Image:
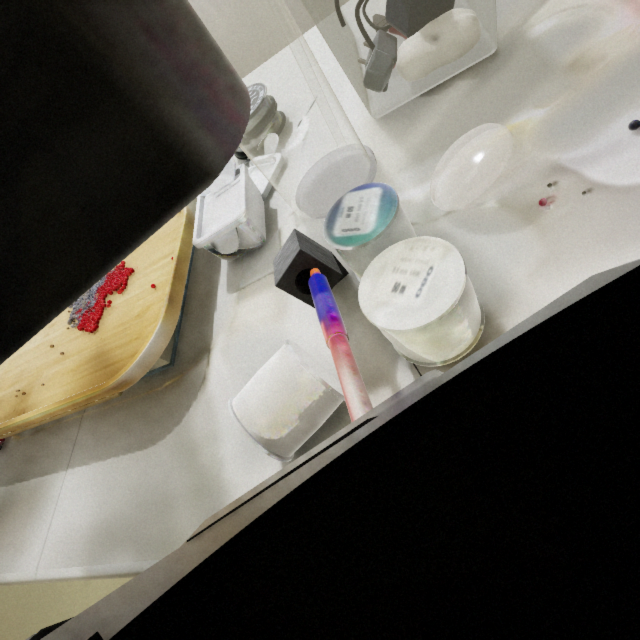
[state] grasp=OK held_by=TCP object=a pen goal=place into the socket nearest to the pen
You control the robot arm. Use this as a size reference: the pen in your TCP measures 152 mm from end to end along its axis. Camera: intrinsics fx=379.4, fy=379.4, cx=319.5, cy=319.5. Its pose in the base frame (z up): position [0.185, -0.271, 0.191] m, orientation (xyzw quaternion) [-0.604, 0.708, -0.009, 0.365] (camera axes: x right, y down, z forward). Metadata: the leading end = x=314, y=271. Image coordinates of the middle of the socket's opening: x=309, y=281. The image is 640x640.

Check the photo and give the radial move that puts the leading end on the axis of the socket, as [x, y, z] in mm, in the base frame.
[-3.8, 5.5, -3.8]
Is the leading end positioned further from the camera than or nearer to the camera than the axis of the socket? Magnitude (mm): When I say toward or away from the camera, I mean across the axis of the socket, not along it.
nearer, 6.2 mm
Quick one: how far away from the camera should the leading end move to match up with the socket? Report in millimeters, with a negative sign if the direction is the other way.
6.2
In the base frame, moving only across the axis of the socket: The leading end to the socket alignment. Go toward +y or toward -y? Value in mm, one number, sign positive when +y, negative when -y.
5.5
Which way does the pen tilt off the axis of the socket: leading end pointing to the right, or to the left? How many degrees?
left, 1°
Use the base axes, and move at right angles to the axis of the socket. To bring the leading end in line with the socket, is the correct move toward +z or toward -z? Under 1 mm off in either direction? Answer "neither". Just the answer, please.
-z
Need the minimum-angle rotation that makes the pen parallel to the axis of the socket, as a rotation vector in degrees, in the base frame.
[-2, 5, 1]
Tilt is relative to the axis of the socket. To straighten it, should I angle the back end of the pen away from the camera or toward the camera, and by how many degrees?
Toward the camera, 5 degrees
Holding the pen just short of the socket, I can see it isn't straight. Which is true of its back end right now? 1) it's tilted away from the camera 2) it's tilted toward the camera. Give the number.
1
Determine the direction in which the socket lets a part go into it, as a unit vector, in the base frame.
[0.86, 0.36, -0.35]
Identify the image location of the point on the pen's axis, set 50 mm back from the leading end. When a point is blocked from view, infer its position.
x=332, y=322
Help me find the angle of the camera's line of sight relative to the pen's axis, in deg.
28°
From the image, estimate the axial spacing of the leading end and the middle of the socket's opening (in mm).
3.0 mm
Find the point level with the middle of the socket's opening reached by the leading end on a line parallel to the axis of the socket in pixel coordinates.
x=314, y=269
